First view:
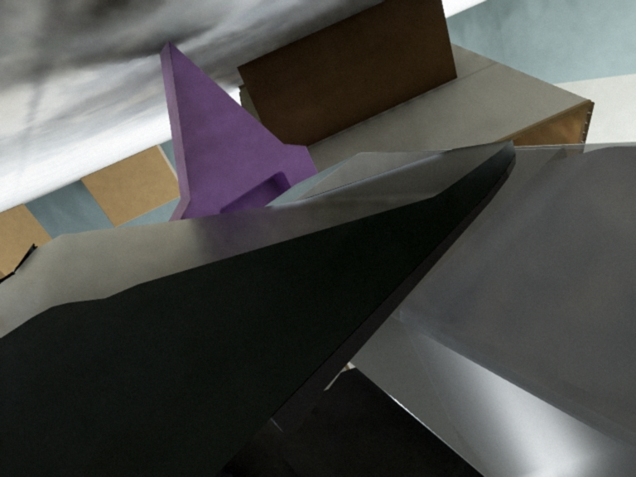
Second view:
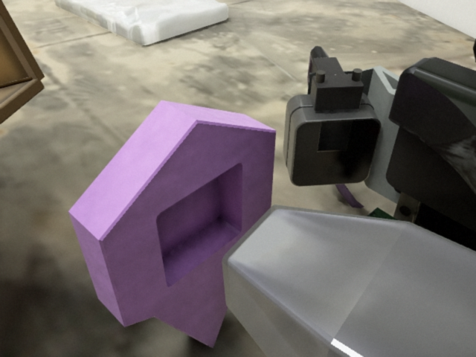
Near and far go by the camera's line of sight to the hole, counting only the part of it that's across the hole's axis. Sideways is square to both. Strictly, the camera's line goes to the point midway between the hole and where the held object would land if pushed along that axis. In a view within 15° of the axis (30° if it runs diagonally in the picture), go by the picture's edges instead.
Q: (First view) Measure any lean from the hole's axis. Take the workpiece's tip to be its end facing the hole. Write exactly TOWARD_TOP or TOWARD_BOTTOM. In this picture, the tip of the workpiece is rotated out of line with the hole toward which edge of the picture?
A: TOWARD_TOP
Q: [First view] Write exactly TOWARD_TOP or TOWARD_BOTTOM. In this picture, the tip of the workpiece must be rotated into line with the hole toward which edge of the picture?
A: TOWARD_BOTTOM
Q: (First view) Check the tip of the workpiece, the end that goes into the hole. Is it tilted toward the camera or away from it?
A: Away from it
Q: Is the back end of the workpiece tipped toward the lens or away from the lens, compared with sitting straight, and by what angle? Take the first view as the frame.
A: Toward the lens, 4°
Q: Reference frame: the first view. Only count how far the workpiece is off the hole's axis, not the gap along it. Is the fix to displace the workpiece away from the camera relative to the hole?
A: Yes
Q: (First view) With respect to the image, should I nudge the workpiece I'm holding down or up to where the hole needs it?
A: up
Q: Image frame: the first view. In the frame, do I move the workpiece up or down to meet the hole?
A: up
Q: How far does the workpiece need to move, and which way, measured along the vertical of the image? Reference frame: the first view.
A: 0.7 mm toward the top
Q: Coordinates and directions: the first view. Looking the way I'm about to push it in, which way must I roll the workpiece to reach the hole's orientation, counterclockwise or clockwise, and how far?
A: Clockwise, 3°.
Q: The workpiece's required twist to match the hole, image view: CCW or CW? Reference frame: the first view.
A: CW
